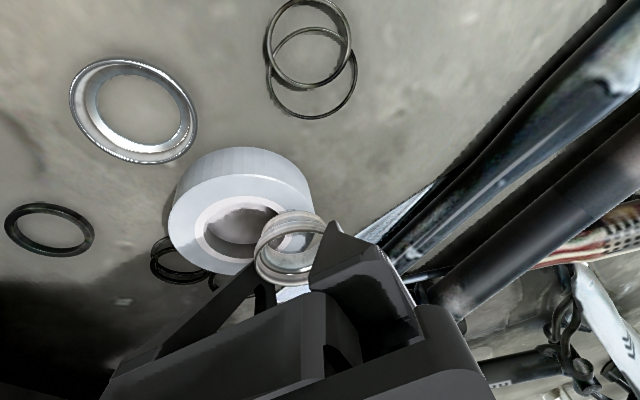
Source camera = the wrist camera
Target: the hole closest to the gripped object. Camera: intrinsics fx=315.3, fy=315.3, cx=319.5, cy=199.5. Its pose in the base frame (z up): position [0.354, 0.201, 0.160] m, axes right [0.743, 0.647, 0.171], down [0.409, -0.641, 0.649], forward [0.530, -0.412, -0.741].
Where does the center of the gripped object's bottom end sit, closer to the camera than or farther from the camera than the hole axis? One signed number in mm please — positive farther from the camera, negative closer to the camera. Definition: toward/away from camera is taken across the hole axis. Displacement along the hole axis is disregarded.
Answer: 1
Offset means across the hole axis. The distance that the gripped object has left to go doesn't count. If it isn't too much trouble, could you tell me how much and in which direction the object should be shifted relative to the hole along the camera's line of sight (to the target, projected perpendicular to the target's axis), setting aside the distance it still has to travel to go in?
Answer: 1 mm toward the camera
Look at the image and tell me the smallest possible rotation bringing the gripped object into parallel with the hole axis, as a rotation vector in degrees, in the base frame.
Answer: [0, 0, 0]
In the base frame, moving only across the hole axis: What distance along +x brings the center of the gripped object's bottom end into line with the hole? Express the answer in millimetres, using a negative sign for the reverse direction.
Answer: -20
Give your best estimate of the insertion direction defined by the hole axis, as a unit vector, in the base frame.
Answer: [0.00, 0.00, -1.00]
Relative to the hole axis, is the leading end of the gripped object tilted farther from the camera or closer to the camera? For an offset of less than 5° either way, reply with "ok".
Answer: ok
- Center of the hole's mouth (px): [245, 232]
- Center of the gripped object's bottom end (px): [294, 234]
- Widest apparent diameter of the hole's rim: 83 px
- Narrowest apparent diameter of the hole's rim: 56 px
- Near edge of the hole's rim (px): [241, 202]
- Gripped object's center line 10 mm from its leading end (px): [296, 249]
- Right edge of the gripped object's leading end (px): [326, 231]
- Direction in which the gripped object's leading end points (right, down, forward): [-0.17, -0.64, 0.75]
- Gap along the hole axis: 3 mm
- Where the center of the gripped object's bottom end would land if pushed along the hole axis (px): [293, 230]
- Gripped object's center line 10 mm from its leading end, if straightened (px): [296, 249]
